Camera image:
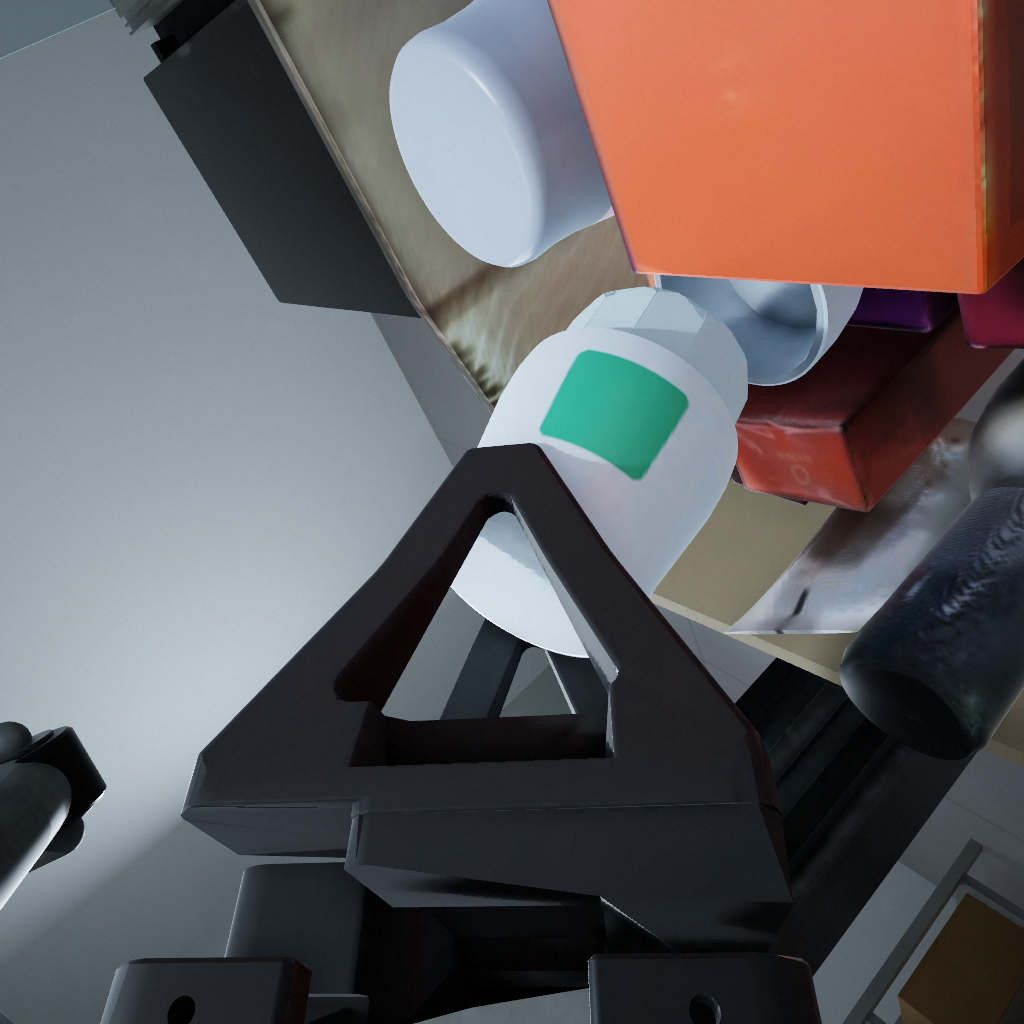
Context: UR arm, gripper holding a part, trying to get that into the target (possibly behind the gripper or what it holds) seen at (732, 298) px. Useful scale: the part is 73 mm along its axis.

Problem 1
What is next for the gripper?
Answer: Tilt the part's rear end 14 degrees toward the top of the picture and 12 degrees away from the viewer, pivoting on its leading end. Shift the part 0.9 mm toward the top of the picture and 2.8 mm toward the viewer. Then guide it straight in.
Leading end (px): (657, 365)
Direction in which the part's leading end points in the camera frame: [0.47, -0.73, 0.49]
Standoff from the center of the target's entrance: 28.2 mm
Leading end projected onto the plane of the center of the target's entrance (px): (728, 305)
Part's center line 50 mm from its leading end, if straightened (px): (512, 486)
